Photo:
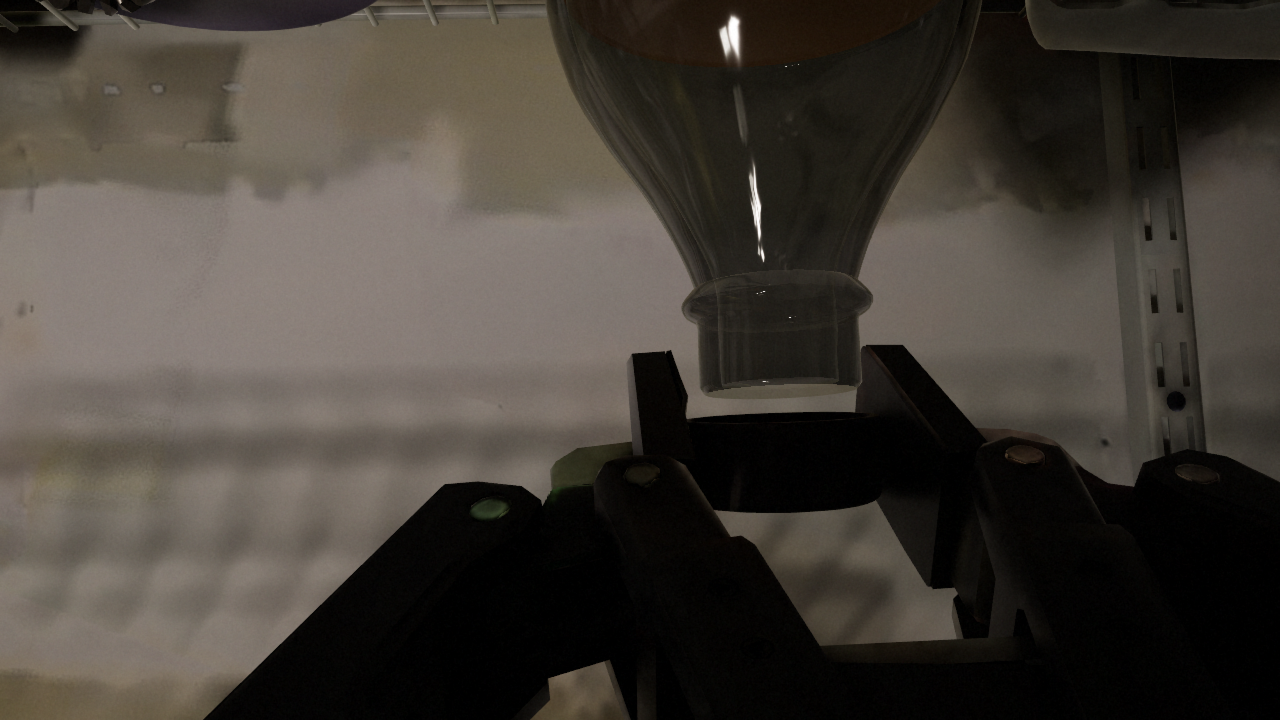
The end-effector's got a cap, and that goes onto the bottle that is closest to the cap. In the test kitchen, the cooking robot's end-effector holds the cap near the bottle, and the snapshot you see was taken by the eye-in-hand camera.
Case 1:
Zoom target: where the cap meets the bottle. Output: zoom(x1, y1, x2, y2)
zoom(570, 250, 910, 590)
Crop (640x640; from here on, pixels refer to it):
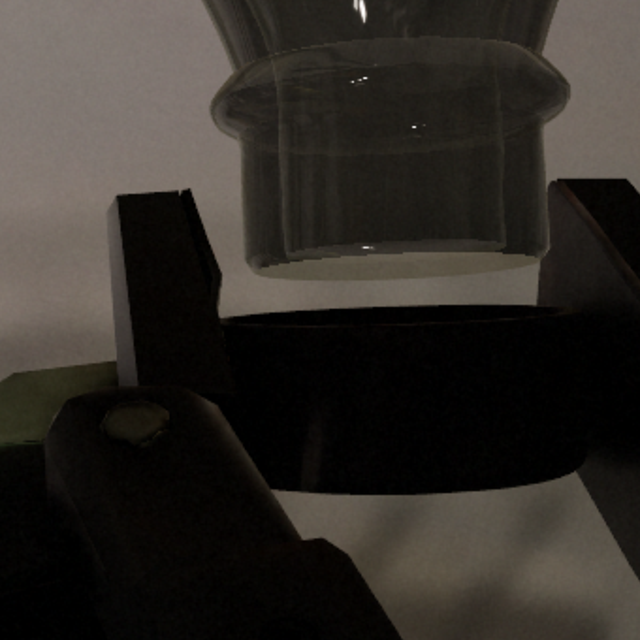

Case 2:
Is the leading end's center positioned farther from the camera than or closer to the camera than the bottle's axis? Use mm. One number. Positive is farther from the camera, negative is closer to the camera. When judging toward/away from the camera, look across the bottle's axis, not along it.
0.7

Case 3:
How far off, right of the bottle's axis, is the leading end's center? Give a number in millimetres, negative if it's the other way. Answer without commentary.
-0.1

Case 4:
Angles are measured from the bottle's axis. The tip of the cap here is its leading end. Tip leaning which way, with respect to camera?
Toward the camera.

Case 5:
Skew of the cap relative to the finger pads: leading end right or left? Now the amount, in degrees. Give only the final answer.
0°

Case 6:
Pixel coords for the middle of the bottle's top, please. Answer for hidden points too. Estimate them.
x=394, y=269

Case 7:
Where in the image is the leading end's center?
x=394, y=314

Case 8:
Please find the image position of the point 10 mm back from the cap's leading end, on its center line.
x=399, y=437

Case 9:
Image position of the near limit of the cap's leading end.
x=395, y=325

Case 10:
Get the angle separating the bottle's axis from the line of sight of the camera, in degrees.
84°

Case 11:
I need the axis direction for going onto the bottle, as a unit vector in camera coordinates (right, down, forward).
[-0.02, -0.99, 0.13]

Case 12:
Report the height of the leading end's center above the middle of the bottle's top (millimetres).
3.6 mm

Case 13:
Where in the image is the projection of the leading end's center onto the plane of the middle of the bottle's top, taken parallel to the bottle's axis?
x=393, y=270
